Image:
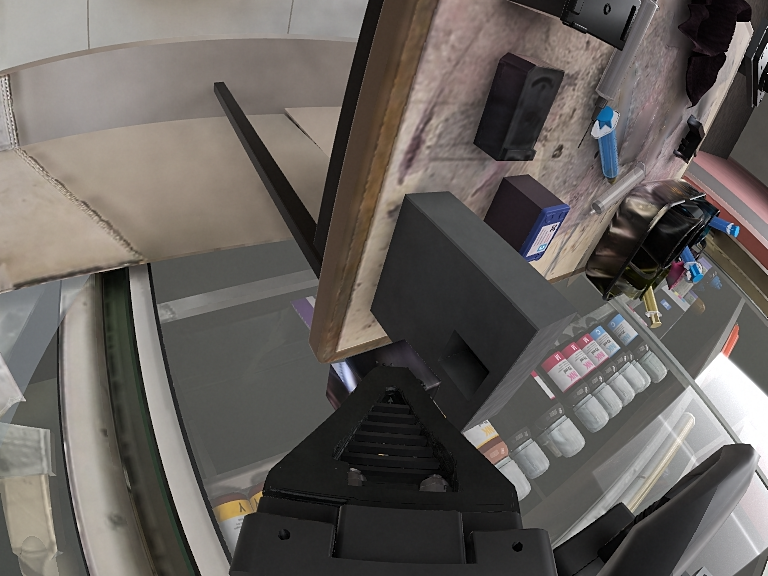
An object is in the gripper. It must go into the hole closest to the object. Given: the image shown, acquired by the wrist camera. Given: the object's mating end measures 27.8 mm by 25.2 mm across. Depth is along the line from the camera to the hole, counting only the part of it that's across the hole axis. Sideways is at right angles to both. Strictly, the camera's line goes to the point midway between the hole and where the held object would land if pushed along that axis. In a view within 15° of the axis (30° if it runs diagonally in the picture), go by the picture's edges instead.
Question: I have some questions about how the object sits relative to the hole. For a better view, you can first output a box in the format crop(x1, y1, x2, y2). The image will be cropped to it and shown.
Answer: crop(360, 290, 530, 460)
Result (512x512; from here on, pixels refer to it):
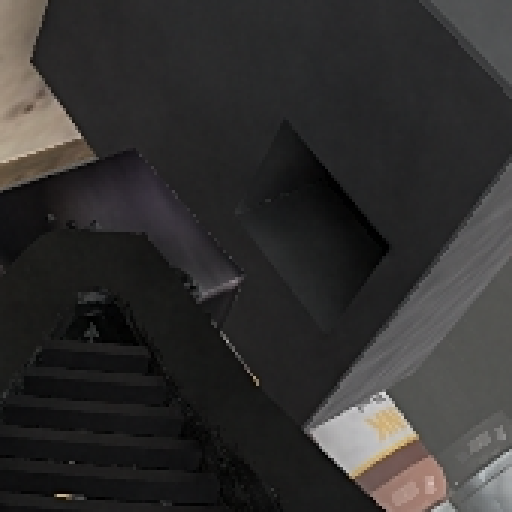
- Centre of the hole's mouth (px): (306, 229)
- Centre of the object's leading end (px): (167, 263)
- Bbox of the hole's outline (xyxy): [233, 117, 391, 336]
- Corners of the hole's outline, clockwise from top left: (285, 117), (391, 247), (326, 336), (233, 213)
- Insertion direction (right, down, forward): [0.83, -0.19, 0.52]
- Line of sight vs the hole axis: 52°
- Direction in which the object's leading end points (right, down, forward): [0.82, -0.19, 0.54]
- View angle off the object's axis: 57°
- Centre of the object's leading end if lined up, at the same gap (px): (165, 288)

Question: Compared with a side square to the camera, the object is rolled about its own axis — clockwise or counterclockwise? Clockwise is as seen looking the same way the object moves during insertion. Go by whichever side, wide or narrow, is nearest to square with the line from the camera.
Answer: Counterclockwise

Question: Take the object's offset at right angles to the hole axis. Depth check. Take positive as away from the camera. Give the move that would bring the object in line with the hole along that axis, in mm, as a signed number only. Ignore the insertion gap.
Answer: +3.3

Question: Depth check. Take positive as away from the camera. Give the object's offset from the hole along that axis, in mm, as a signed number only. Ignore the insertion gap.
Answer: -3.3

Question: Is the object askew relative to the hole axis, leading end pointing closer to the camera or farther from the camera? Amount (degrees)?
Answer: 1° farther

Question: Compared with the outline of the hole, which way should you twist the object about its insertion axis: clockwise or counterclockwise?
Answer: Twist it clockwise.

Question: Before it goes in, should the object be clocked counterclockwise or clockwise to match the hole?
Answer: clockwise
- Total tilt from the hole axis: 2°
